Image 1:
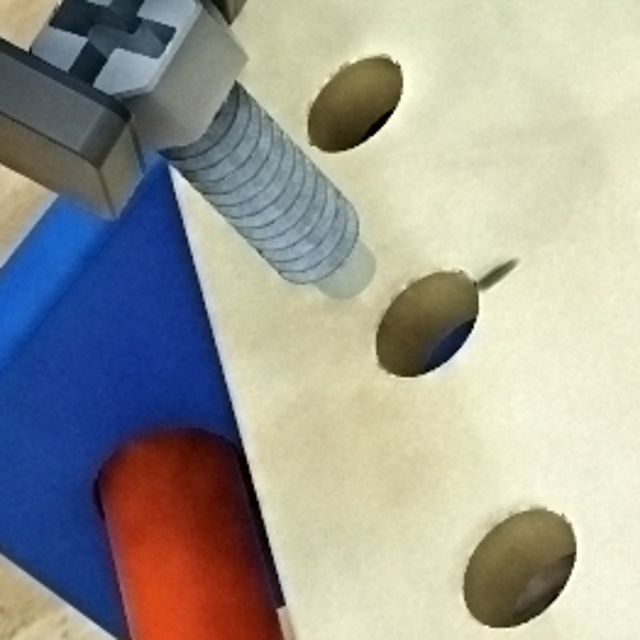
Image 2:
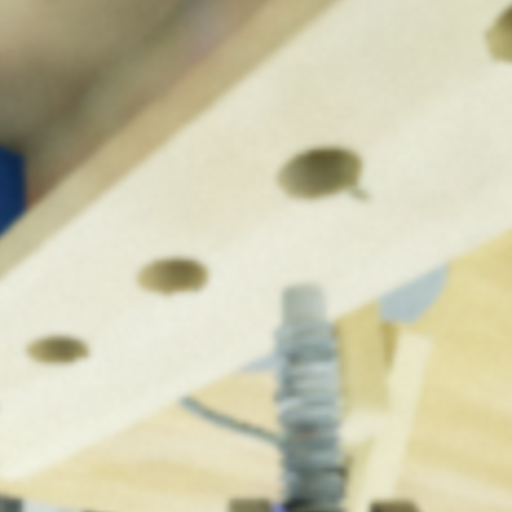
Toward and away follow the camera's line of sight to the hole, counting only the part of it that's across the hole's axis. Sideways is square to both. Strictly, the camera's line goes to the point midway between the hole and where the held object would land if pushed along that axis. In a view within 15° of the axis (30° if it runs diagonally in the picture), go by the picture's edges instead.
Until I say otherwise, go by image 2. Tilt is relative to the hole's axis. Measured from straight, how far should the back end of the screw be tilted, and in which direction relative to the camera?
9°, toward the camera
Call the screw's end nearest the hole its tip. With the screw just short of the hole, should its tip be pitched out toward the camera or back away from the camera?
Back away from the camera
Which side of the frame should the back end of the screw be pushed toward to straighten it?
Right
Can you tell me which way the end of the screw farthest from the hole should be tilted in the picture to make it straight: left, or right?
Right
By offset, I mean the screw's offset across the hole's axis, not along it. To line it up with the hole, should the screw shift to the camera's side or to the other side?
the camera's side
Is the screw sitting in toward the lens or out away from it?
out
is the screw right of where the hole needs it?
no
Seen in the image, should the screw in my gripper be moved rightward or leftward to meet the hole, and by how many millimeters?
Rightward, 5 mm
